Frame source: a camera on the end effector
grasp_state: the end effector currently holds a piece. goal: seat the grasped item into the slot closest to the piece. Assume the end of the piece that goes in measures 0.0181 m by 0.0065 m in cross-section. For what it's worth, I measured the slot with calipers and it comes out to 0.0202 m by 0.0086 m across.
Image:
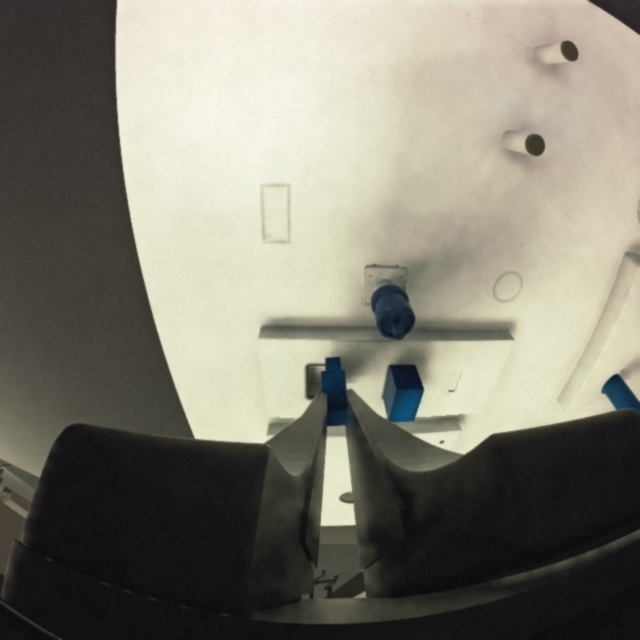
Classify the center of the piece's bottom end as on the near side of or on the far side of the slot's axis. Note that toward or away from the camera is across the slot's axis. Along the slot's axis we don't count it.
Near side

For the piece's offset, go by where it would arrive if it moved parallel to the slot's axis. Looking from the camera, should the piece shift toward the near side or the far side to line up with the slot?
Far side

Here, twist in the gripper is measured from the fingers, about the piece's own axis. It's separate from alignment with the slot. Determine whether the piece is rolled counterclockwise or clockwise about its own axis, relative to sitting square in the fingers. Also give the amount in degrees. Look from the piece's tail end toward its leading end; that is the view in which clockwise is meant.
Counterclockwise, 6°

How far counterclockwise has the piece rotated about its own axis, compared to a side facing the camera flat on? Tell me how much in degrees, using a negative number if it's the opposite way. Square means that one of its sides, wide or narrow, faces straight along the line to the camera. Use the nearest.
3

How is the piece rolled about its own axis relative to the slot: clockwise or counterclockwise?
Counterclockwise

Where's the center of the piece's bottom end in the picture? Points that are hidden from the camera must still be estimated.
(334, 372)

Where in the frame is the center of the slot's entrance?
(318, 382)

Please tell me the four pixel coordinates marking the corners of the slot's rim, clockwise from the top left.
(308, 366), (328, 366), (327, 398), (308, 398)

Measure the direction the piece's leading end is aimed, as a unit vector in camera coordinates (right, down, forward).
[0.01, -0.54, 0.84]

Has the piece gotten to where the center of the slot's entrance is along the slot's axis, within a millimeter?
Yes

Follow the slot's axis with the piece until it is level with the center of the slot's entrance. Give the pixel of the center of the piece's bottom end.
(334, 372)

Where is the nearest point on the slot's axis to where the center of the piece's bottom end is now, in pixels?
(318, 383)
